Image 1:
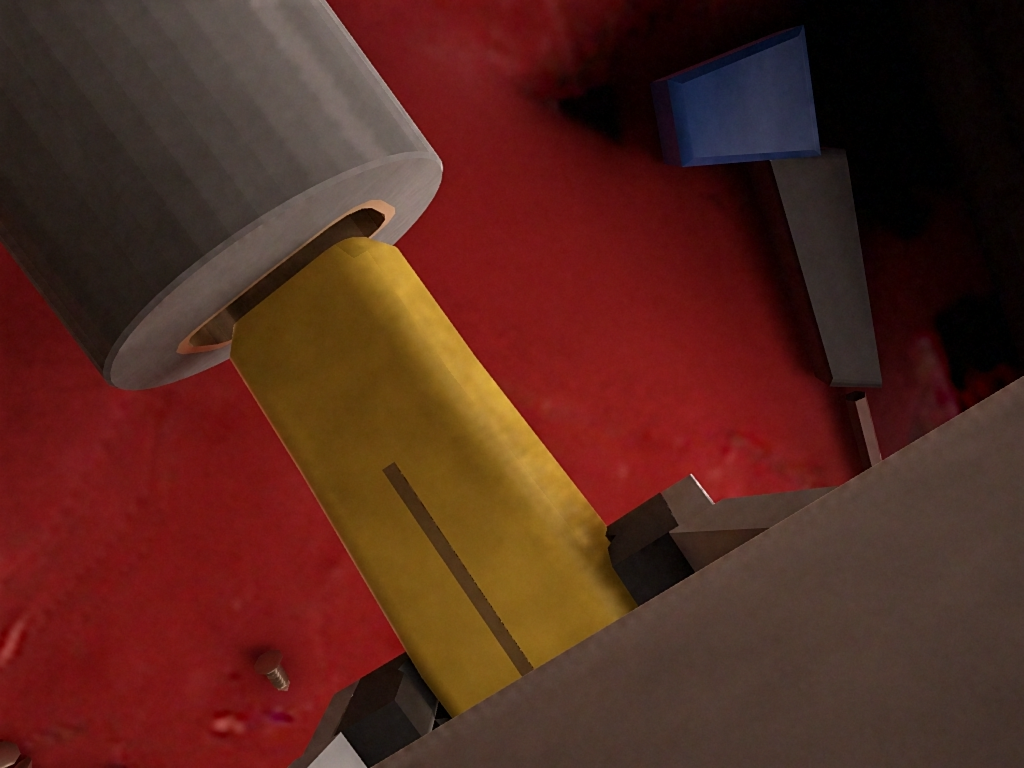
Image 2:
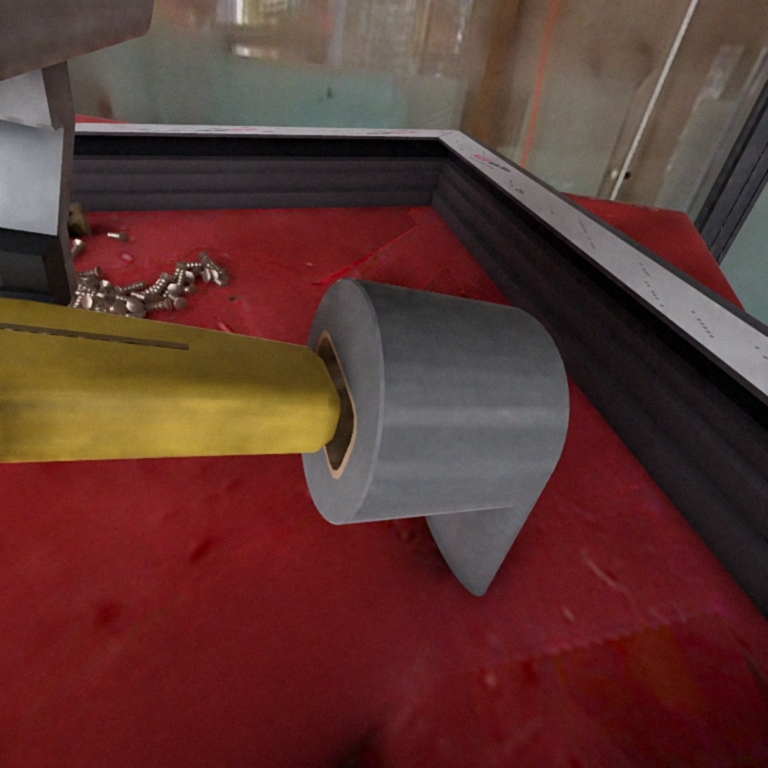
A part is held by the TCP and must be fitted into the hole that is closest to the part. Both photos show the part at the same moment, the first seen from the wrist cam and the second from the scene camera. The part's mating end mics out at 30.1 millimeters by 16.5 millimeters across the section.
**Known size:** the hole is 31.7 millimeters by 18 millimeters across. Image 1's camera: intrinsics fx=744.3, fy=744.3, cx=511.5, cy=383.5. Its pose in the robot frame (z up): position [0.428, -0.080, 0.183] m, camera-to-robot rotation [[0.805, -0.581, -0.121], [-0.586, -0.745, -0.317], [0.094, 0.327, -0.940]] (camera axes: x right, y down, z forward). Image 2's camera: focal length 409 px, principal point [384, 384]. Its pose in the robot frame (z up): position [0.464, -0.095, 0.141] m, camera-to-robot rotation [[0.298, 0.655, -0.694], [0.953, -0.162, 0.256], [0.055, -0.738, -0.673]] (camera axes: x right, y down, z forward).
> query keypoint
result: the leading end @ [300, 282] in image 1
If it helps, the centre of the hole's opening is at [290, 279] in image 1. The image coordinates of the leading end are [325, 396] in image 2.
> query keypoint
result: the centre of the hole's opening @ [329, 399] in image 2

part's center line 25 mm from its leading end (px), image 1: [401, 432]
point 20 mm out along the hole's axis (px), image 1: [374, 394]
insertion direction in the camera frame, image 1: [-0.59, -0.81, -0.04]
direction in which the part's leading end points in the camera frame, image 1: [-0.55, -0.83, -0.04]
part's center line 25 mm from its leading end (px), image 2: [200, 387]
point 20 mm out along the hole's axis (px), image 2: [235, 395]
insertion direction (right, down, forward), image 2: [0.90, 0.05, 0.44]
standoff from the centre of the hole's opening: 1.7 mm
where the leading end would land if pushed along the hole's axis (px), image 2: [333, 397]
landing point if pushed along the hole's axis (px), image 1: [293, 272]
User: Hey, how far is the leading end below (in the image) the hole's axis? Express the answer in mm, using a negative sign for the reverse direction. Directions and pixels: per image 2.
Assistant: -0.5
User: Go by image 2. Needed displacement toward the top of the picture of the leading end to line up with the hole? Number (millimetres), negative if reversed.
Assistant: -0.5
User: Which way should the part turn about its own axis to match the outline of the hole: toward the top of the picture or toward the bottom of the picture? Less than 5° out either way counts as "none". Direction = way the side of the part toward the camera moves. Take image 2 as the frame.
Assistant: down
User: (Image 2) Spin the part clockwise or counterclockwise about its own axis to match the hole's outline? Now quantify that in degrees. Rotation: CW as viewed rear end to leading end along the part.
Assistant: clockwise, 11.4°
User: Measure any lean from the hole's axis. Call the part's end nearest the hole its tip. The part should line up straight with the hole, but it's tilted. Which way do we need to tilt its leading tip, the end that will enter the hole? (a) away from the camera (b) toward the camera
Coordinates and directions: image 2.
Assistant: a
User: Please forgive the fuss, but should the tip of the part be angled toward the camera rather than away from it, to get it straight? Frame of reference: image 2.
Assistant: No
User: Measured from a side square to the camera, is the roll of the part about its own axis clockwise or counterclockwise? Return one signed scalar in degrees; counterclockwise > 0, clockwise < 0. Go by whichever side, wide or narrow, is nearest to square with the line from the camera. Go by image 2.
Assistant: -30.0
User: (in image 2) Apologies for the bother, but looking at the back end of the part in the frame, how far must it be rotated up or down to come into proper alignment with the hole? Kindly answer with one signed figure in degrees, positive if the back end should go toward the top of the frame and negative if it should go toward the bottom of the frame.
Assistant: -1.7°
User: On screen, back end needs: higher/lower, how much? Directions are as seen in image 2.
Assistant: Lower, 1.7°
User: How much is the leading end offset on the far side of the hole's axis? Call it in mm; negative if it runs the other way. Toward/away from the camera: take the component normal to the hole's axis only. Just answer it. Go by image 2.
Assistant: -2.5
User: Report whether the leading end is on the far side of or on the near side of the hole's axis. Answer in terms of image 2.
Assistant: near side
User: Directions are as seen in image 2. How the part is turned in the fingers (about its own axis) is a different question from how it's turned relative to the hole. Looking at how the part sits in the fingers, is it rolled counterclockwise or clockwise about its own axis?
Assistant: counterclockwise
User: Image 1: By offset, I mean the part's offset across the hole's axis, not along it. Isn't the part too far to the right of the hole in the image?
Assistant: Yes
